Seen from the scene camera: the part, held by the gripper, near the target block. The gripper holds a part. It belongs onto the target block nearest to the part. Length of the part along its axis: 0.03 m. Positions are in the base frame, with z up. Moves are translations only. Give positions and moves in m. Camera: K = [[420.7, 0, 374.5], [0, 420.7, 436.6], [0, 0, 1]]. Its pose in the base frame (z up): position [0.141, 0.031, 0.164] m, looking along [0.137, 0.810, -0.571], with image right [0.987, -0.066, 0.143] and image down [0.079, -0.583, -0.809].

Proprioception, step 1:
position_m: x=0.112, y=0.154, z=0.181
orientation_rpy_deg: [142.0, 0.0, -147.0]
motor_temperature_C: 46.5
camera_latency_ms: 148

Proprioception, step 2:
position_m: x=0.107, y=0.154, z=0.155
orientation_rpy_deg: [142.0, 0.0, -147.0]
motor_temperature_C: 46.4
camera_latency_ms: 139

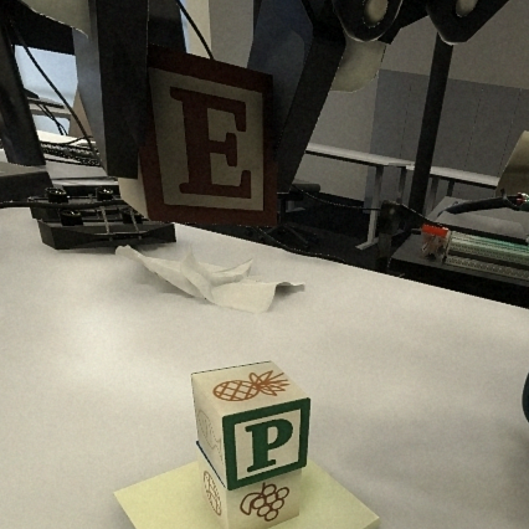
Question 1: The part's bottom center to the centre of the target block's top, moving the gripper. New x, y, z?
x=0.118, y=0.157, z=0.105

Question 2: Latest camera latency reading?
139 ms

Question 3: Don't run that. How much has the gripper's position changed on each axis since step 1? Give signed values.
x=-0.005, y=0.000, z=-0.026
